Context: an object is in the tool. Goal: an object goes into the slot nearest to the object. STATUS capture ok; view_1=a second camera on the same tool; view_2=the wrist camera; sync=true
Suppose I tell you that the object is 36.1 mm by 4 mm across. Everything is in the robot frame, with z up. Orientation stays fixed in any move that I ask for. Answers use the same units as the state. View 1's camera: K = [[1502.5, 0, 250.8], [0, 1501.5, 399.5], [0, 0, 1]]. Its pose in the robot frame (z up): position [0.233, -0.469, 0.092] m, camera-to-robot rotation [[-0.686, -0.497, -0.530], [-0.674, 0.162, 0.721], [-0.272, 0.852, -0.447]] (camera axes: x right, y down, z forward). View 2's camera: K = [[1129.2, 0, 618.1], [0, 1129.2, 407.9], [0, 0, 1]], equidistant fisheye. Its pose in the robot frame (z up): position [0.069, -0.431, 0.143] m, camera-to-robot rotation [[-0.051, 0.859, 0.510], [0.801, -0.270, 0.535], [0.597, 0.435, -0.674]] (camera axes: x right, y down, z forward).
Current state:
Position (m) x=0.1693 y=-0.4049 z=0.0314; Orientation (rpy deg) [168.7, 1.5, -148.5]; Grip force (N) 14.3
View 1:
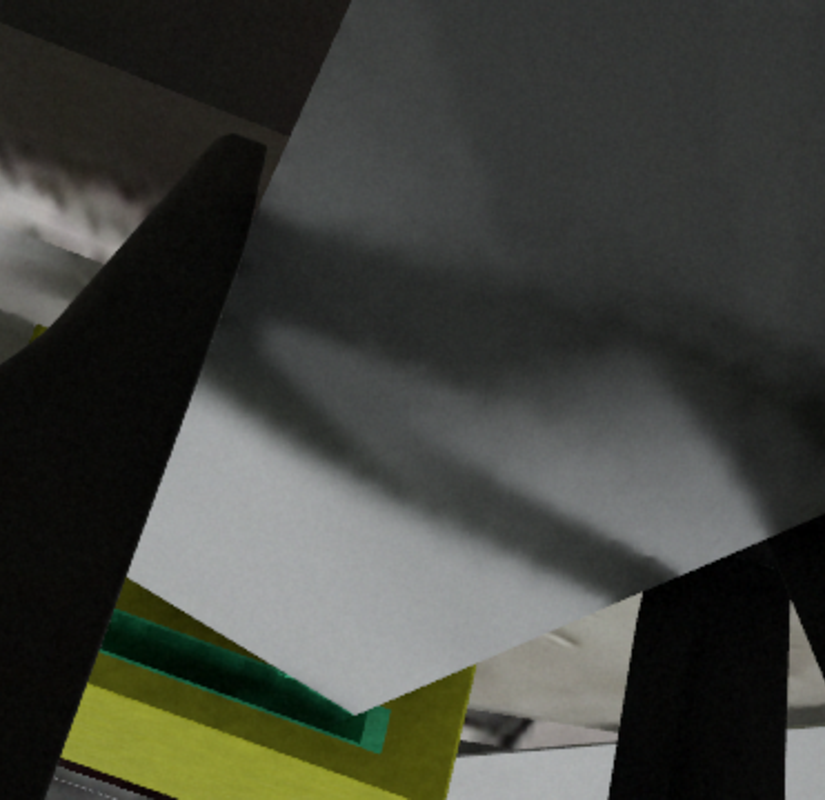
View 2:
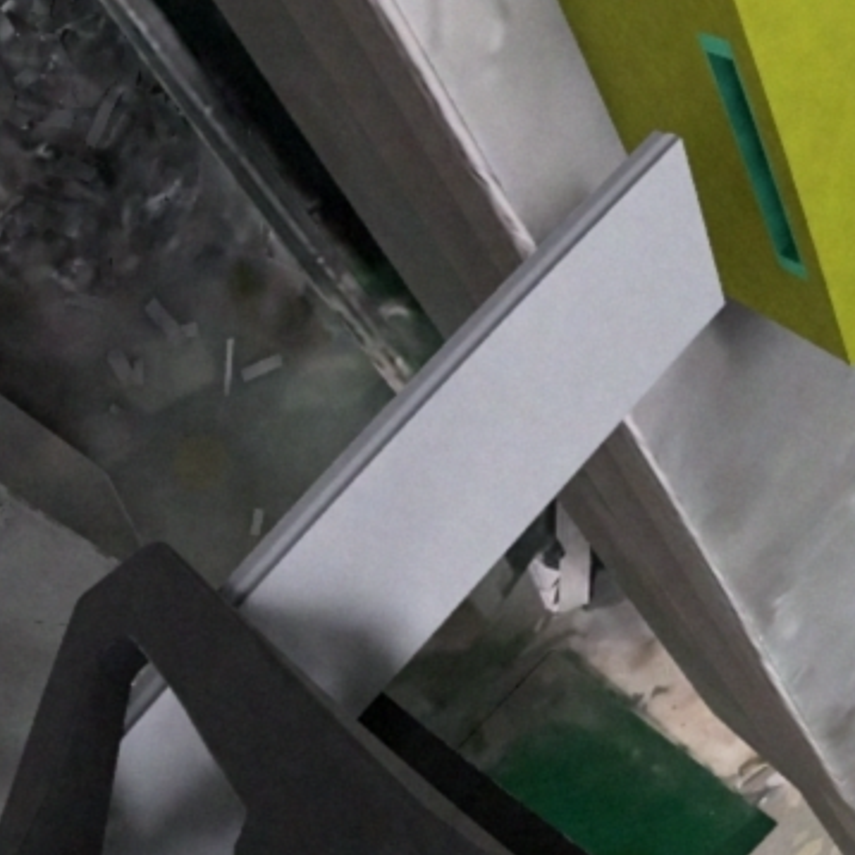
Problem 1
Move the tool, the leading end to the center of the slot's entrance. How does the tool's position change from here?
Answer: x=-0.0082 y=0.0082 z=0.0029
